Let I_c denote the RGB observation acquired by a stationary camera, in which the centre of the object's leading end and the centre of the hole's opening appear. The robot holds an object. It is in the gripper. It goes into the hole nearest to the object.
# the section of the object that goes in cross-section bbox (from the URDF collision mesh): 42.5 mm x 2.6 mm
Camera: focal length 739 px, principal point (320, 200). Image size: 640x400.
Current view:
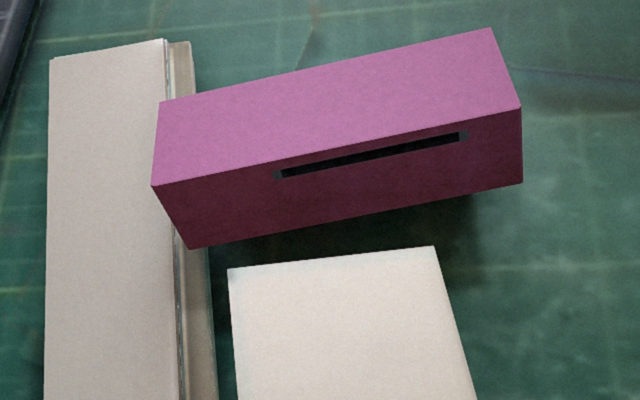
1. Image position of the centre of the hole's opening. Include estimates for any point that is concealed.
(369, 155)
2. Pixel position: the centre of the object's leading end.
(330, 257)
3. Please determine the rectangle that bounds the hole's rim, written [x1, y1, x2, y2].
[279, 131, 459, 178]
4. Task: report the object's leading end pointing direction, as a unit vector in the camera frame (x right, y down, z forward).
[-0.14, -0.77, 0.62]
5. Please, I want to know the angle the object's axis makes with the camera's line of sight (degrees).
56 degrees
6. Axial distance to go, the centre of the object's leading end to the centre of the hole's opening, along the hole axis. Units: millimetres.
32 mm
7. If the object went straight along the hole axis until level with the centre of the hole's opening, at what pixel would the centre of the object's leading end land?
(319, 149)
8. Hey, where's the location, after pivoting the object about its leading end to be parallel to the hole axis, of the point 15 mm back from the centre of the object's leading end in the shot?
(337, 319)
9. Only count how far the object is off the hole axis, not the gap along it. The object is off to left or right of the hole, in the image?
Left
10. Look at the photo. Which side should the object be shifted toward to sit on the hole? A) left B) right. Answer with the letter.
B
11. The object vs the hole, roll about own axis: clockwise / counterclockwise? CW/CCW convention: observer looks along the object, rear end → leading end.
clockwise
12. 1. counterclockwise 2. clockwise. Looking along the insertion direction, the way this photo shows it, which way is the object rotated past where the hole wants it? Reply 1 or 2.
2
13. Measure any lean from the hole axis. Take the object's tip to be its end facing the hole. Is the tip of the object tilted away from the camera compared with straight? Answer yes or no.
no
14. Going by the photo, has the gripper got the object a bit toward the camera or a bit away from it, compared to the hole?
A bit toward the camera, 4 mm.
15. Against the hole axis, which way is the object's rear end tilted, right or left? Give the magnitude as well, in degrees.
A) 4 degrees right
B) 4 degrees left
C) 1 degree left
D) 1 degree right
A
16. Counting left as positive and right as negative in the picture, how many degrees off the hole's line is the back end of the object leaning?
-4°
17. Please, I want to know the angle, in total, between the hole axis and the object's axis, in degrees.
5 degrees
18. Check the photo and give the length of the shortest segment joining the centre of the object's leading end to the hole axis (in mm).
12 mm
